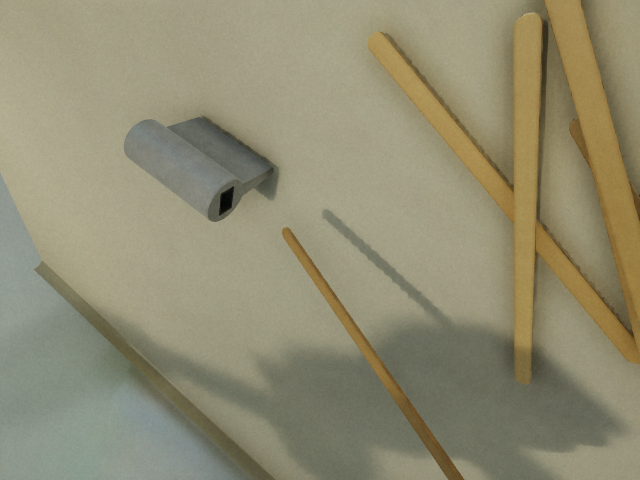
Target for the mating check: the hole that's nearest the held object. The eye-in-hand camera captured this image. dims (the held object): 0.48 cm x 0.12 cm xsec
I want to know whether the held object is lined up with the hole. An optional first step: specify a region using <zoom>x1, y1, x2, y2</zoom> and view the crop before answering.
<zoom>170, 130, 380, 340</zoom>
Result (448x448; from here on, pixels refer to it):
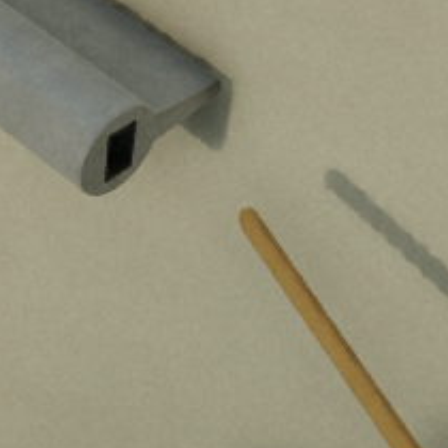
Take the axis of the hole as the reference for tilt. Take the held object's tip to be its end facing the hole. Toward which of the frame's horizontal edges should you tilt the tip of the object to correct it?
Toward the bottom edge
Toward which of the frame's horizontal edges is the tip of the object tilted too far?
Toward the top edge
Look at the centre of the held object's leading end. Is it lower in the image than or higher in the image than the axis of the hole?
Higher
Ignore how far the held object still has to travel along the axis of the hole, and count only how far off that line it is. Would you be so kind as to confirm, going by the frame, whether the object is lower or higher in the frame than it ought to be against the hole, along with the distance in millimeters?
Higher, 3.8 mm
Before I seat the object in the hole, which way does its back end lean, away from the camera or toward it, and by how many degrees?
Toward the camera, by 6 degrees.
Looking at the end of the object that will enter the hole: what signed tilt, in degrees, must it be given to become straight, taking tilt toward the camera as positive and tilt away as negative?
6°
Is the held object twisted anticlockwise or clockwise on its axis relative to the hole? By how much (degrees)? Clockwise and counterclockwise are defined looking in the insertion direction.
Hard to tell from this view: somewhere between 25° clockwise and 7° anticlockwise. I'd look again from closer, or from another side.
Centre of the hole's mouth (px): (120, 152)
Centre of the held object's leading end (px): (242, 211)
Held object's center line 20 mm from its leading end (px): (315, 316)
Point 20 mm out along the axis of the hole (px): (217, 223)
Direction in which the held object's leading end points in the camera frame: [-0.55, -0.77, 0.32]
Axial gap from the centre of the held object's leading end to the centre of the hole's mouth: 22.1 mm
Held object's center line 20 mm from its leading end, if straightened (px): (348, 288)
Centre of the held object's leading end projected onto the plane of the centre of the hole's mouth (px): (134, 132)
